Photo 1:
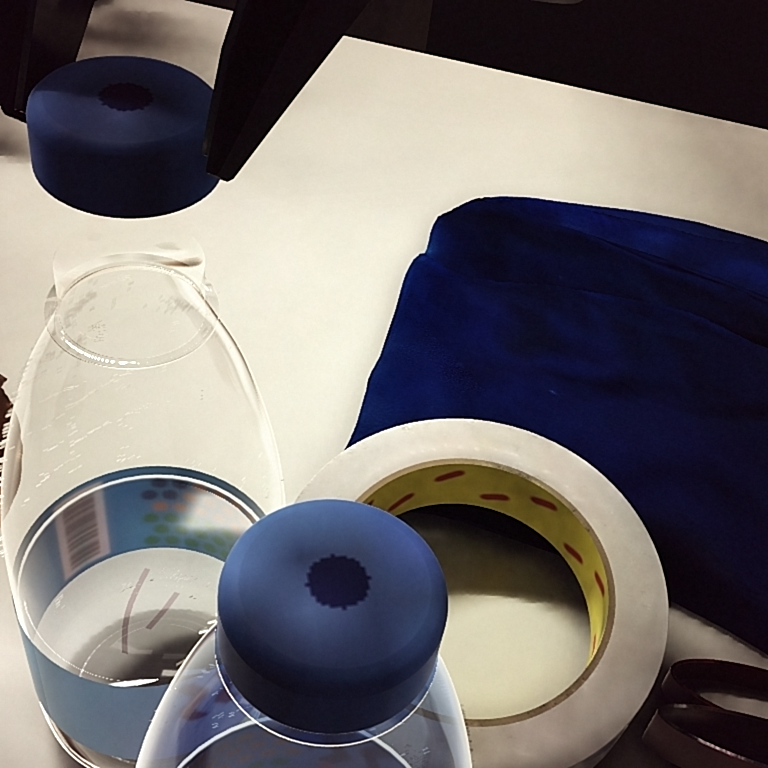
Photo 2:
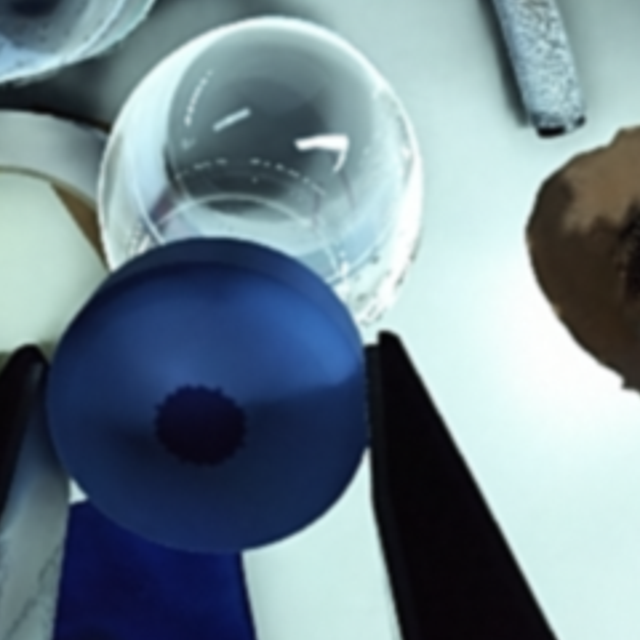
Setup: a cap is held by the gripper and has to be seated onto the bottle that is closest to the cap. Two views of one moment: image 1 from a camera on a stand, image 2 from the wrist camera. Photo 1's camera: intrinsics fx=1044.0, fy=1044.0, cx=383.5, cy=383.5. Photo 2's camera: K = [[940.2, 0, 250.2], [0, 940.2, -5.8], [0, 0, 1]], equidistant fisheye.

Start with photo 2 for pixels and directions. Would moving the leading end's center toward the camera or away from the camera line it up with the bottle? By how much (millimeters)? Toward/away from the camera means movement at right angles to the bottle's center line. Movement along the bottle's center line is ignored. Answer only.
1.8 mm toward
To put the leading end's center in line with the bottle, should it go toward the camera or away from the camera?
Toward
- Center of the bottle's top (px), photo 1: (132, 305)
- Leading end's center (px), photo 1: (129, 164)
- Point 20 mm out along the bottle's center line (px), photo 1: (127, 218)
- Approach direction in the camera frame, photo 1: [-0.12, 0.71, 0.70]
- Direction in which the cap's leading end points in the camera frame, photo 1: [-0.13, 0.70, 0.70]
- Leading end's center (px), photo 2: (217, 375)
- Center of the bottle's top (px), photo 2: (239, 277)
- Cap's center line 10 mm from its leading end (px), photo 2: (206, 415)
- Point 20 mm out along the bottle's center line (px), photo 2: (226, 327)
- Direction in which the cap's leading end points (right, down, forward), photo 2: [0.08, 0.00, 1.00]
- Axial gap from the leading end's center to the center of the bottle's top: 30.2 mm
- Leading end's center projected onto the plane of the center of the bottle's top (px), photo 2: (239, 289)
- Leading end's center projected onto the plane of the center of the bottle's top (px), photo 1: (137, 299)
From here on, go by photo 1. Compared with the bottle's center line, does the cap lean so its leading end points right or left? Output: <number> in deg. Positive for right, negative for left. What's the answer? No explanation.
-1
